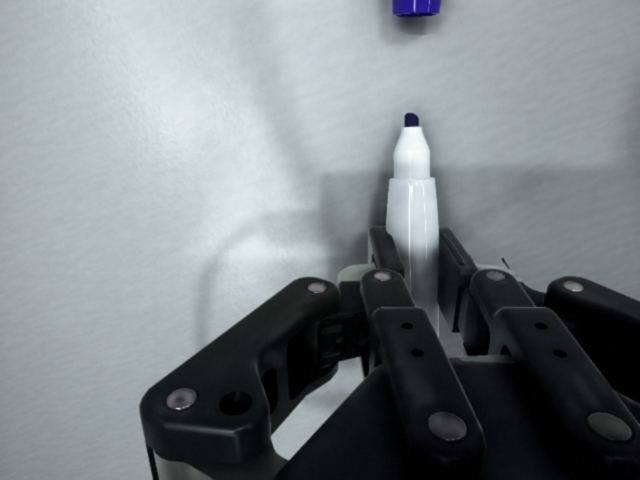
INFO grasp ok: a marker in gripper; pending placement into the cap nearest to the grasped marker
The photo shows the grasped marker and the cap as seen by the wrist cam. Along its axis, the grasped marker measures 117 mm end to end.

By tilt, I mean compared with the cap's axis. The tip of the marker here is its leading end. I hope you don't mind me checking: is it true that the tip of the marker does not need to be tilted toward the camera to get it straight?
No
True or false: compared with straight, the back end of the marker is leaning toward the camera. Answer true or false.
true
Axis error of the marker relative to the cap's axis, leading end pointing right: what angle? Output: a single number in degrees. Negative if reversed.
-3
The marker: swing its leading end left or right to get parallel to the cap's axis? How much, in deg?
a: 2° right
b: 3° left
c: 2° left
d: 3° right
d
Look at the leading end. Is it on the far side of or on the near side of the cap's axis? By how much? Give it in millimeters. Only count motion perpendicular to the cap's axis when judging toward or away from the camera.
Hard to tell from this view: somewhere between 5.0 mm to the near side and 10.0 mm to the far side. A closer look or another angle would help.
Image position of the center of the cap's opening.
(415,15)
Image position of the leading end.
(410,112)
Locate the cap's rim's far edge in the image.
(415,16)
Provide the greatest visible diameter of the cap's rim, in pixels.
41
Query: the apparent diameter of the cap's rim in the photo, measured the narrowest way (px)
4
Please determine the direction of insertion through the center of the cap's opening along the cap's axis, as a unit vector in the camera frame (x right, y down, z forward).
[-0.01, -0.94, -0.35]
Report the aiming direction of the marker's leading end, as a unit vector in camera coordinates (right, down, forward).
[-0.04, -0.98, -0.17]
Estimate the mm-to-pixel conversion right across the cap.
3.3
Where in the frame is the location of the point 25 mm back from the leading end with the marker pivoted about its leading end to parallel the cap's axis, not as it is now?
(406,186)
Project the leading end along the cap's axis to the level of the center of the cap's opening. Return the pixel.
(415,14)
